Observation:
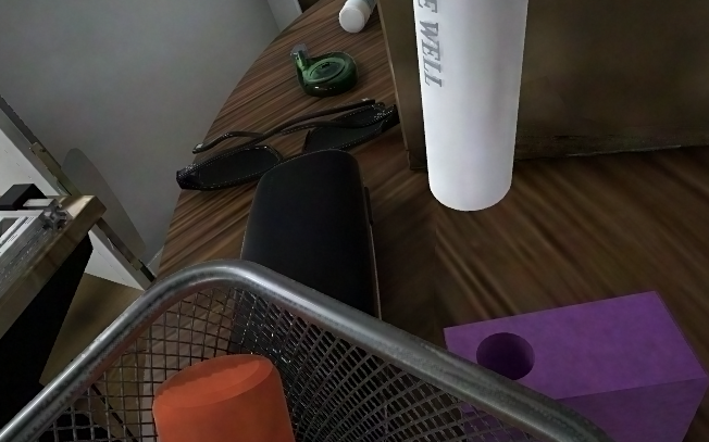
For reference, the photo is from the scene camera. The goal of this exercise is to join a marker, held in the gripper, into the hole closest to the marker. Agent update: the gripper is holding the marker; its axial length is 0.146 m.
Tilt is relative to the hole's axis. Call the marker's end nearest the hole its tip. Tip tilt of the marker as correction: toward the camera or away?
As correction, the tip should be tilted 3.4° toward the camera.

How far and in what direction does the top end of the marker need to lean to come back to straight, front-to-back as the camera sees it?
3.4° away from the camera

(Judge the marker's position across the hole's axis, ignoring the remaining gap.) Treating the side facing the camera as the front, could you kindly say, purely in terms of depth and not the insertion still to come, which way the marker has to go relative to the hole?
Toward the back

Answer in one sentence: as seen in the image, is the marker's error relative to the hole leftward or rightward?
Its error is leftward.

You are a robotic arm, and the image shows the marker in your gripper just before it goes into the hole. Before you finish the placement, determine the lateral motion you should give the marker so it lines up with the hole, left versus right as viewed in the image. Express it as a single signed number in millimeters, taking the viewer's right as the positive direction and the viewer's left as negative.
+3.9 mm

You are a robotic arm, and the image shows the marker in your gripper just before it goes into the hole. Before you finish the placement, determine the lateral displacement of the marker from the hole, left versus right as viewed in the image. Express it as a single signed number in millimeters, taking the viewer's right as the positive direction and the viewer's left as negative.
-3.9 mm

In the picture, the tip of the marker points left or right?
left
